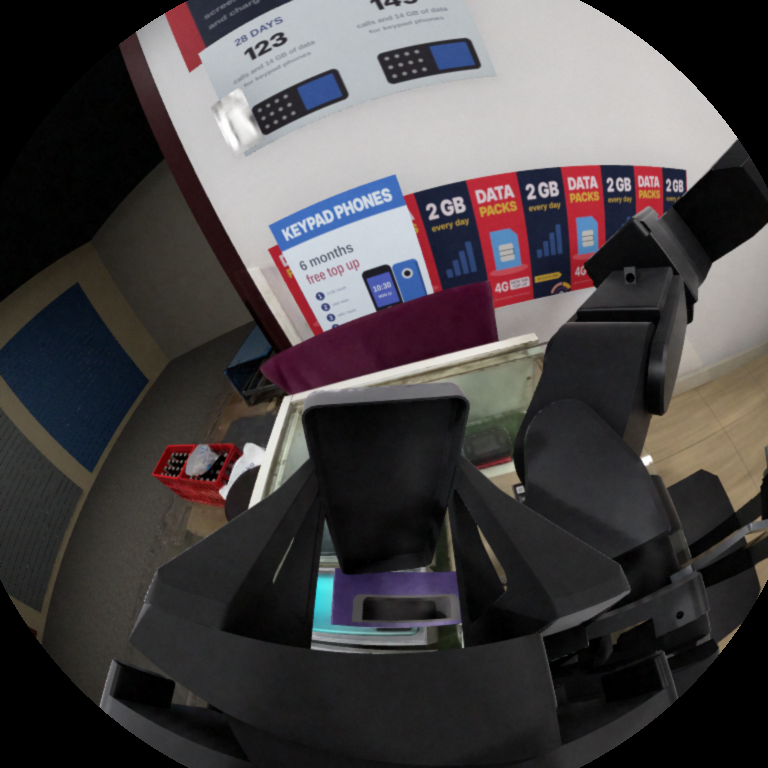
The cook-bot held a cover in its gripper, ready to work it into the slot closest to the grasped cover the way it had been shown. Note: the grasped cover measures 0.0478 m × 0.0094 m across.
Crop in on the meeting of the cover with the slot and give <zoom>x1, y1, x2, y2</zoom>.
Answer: <zoom>200, 310, 600, 710</zoom>
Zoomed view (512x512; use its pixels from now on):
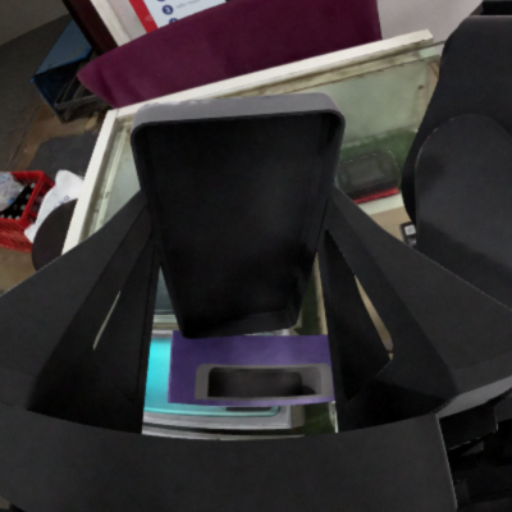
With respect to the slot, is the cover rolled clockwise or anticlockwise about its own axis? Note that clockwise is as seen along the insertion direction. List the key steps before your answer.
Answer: Across its leading end, its midline runs from (185, 330) to (289, 319)
Matched to the slot, that would run from (185, 325) to (290, 324)
So it's rolled about 6° anticlockwise
Final answer: anticlockwise
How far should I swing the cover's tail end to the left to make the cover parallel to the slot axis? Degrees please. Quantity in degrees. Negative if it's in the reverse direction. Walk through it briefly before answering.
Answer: Leading end at (238, 326)
50 mm back along its center line: (238, 265)
If it were straight, that would be at (266, 296)
The difference has a component of 26.4 px to the left
At about 3.08 px/mm, that's 26.4 / 3.08 = 8.6 mm
Its tail end leans asin(8.6 / 50) = 10° that way, so its leading end points to the right
Final answer: -10
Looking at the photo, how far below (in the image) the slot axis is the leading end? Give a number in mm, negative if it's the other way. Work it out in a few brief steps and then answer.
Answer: Leading end at (238, 326), slot at (266, 382)
Gap along the axis ≈ 17.9 mm
Pushed straight in, it lands at (231, 333)
Its miss has a component of 49.7 px toward the top of the picture
Scale that way ≈ 2.0 px/mm
Offset = 49.7 / 2.0 = 24.8 mm
Final answer: -24.8
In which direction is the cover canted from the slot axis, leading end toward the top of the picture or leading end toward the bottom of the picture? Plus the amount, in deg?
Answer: 13° down
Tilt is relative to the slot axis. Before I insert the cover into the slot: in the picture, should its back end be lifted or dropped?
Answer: Dropped
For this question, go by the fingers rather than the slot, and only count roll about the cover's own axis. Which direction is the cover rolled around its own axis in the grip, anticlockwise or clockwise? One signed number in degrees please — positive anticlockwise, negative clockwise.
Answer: 6
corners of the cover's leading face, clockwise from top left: (185, 321), (287, 310), (291, 328), (186, 339)
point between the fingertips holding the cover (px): (239, 196)
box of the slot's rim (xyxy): [207, 366, 321, 396]
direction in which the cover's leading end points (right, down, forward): [0.00, 0.85, 0.52]
